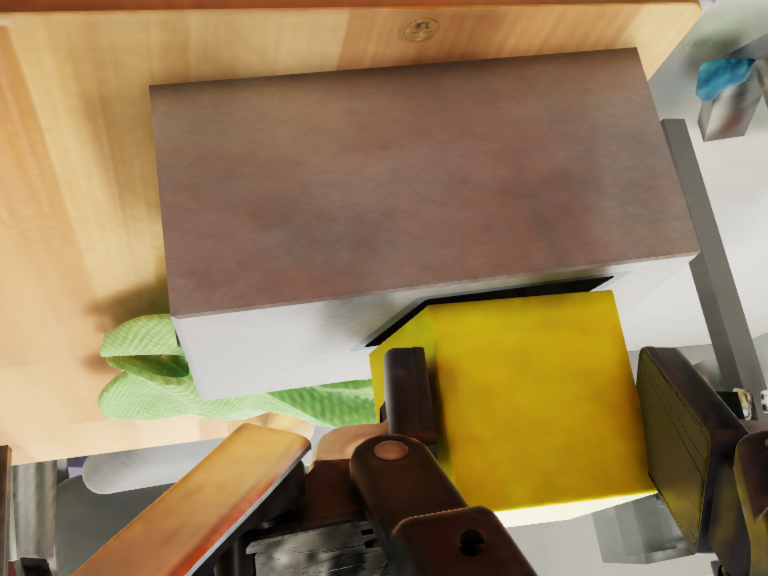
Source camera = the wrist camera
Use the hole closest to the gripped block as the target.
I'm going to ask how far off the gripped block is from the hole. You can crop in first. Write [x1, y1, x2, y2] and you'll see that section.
[300, 130, 710, 540]
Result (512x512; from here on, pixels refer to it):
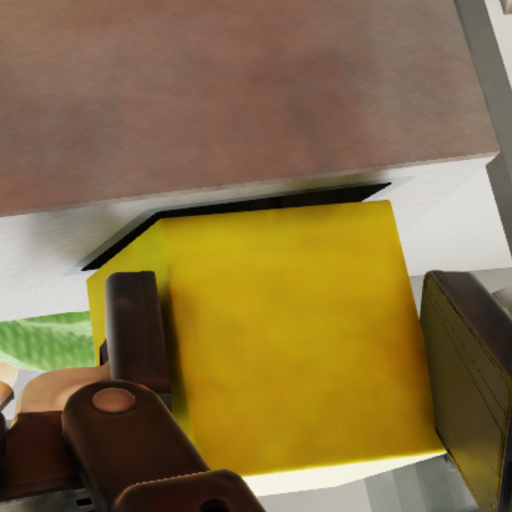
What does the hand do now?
Tilt the gripped block's back end 3.6° away from the camera, pivoting on its leading end. Shift the gripped block 1.6 mm away from the camera. Then slide it straight in.
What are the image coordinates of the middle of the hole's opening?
[228, 229]
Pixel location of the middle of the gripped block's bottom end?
[231, 240]
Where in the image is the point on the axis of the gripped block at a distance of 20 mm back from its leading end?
[252, 354]
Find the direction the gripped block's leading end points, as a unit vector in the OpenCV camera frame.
[-0.13, -0.92, 0.38]
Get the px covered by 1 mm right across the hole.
5.8
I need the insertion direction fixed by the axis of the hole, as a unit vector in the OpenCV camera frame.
[-0.17, -0.93, 0.33]
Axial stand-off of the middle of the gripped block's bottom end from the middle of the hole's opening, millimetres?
2.6 mm
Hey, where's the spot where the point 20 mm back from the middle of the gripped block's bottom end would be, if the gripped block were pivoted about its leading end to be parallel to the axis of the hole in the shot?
[256, 355]
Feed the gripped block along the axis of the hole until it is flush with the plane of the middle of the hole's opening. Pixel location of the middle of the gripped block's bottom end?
[227, 226]
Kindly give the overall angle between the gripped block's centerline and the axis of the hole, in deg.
3.9
